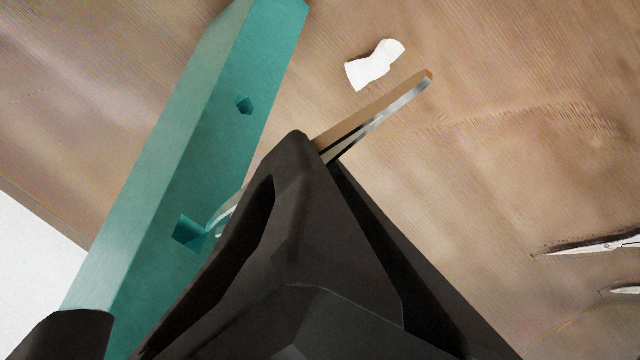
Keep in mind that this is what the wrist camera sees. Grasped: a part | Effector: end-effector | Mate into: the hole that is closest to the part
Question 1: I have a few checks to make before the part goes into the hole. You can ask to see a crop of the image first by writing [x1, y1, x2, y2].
[150, 170, 260, 280]
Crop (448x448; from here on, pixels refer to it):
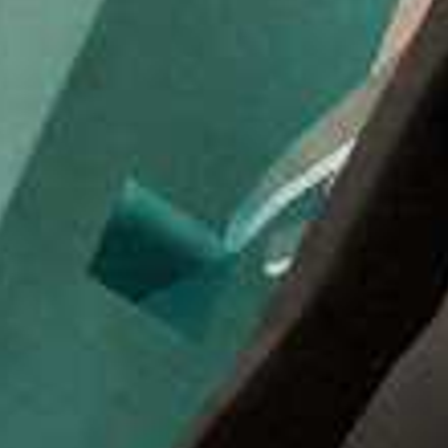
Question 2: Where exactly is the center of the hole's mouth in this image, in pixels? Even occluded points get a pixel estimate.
[164, 261]
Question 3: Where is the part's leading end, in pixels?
[252, 246]
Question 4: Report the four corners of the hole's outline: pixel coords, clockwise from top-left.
[128, 177], [238, 249], [200, 346], [85, 274]
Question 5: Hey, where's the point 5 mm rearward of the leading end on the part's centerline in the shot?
[292, 217]
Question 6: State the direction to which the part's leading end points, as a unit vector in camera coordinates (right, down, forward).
[-0.65, 0.44, 0.62]
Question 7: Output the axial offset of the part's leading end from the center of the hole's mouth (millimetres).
10.1 mm
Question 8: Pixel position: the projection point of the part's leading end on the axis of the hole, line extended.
[241, 220]
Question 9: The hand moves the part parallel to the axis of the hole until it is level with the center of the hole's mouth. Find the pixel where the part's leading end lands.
[175, 287]
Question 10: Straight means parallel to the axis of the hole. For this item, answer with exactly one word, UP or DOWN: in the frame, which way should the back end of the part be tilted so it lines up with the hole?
DOWN
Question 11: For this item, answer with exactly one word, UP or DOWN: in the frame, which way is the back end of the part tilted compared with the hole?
UP
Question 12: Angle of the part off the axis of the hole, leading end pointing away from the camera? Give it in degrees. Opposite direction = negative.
-3
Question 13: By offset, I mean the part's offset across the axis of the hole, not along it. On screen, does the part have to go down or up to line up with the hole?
Up
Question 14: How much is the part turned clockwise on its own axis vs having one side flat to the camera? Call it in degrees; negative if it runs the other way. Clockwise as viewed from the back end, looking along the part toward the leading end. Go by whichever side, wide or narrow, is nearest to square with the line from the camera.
-32
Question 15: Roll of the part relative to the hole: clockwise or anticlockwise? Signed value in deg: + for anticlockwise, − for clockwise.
+4
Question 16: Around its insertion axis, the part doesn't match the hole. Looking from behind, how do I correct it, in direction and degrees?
Clockwise by 4°
